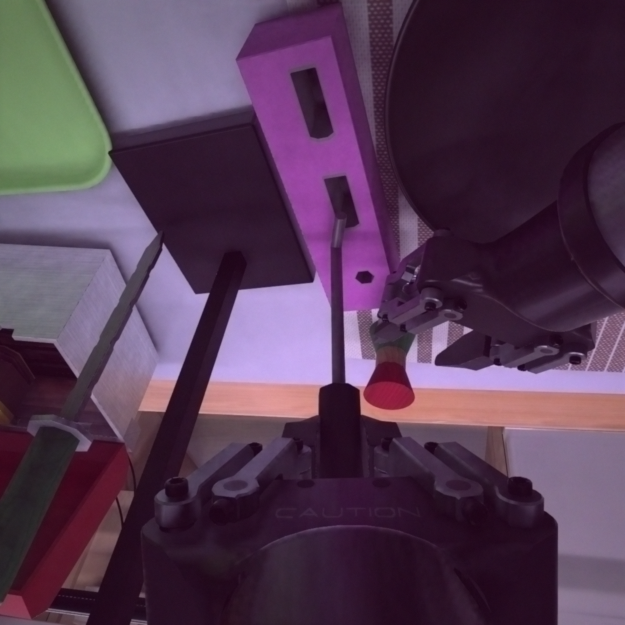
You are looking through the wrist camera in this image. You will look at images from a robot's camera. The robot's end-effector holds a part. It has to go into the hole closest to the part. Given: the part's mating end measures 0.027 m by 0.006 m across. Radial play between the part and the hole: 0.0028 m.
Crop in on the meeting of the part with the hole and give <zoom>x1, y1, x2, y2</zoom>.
<zoom>140, 80, 450, 390</zoom>
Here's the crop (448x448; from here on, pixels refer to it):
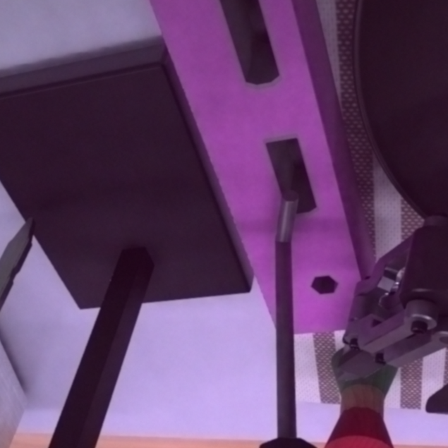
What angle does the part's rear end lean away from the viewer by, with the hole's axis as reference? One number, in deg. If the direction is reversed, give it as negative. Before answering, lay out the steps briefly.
If it were straight, the part would be seen about 40° from end-on
It's seen about 46° from end-on
Its rear end leans 46 - 40 = 6° away from the viewer, so its leading end points toward the viewer
Final answer: 6
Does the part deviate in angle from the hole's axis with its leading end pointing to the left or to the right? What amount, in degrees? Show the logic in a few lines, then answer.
Leading end at [285, 216]
50 mm back along its center line: [288, 325]
If it were straight, that would be at [269, 314]
The difference has a component of 21.3 px to the right
At about 3.04 px/mm, that's 21.3 / 3.04 = 7.0 mm
Its rear end leans asin(7.0 / 50) = 8° that way, so its leading end points to the left
Final answer: 8° left
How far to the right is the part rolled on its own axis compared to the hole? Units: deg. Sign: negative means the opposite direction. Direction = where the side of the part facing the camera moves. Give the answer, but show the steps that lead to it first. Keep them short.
Across its leading end, its midline runs from [277, 215] to [293, 216]
Matched to the hole, that would run from [278, 217] to [293, 214]
So it's rolled about 21° to the right
Final answer: 21
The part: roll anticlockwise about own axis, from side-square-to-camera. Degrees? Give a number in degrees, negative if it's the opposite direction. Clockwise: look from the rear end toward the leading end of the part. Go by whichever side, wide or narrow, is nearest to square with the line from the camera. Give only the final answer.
-7
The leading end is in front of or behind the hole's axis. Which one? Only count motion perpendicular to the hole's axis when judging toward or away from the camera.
behind
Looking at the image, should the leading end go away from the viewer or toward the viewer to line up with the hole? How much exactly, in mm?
13.0 mm toward
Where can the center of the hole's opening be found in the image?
[292, 178]
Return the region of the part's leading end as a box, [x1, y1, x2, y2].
[274, 189, 297, 240]
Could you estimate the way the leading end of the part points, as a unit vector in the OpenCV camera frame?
[0.01, -0.82, 0.57]
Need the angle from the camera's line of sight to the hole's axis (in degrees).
37
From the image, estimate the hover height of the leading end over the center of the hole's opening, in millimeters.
5.9
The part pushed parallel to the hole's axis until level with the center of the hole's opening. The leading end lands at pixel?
[287, 205]
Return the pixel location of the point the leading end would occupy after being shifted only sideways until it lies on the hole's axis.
[290, 188]
